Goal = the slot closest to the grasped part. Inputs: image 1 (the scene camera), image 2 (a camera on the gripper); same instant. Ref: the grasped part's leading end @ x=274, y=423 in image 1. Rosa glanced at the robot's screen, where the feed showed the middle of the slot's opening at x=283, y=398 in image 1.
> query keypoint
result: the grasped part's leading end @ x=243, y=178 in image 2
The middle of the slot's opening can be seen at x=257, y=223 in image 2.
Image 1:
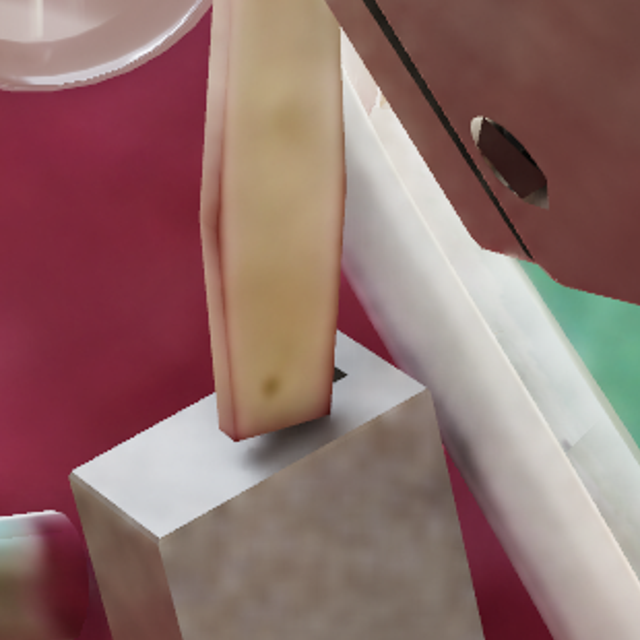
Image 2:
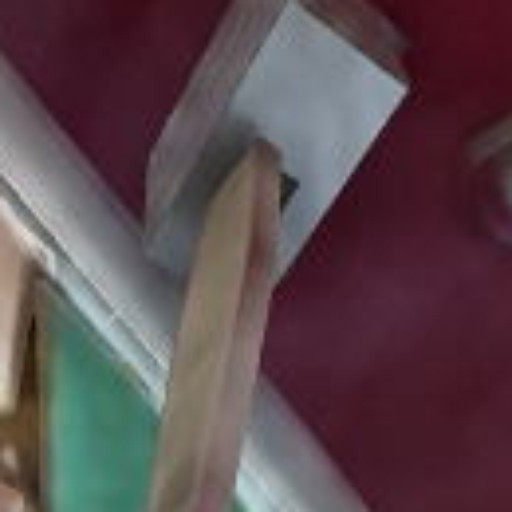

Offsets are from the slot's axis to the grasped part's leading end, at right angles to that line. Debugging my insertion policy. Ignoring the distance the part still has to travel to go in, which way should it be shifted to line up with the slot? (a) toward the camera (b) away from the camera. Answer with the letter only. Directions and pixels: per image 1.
b
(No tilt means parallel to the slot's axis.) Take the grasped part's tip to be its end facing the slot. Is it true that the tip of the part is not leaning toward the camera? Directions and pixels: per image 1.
No
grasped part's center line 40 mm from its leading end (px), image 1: x=278, y=96
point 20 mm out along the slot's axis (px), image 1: x=248, y=252
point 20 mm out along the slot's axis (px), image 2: x=263, y=286
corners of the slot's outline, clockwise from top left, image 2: x=274, y=165, x=300, y=183, x=240, y=276, x=215, y=261
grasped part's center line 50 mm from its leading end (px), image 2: x=197, y=438
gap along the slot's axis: 1 mm
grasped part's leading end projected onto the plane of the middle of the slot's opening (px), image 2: x=243, y=174
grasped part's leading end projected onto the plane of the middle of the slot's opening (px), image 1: x=276, y=432
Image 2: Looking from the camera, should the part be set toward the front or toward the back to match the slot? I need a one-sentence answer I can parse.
It should be set toward the back.
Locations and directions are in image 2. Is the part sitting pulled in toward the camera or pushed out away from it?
Pulled in toward the camera, 7 mm.
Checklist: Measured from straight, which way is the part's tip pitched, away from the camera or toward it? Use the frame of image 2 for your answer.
The tip is pitched 11° toward the camera.
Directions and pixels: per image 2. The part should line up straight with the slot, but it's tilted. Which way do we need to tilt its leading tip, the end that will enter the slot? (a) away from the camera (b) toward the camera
a
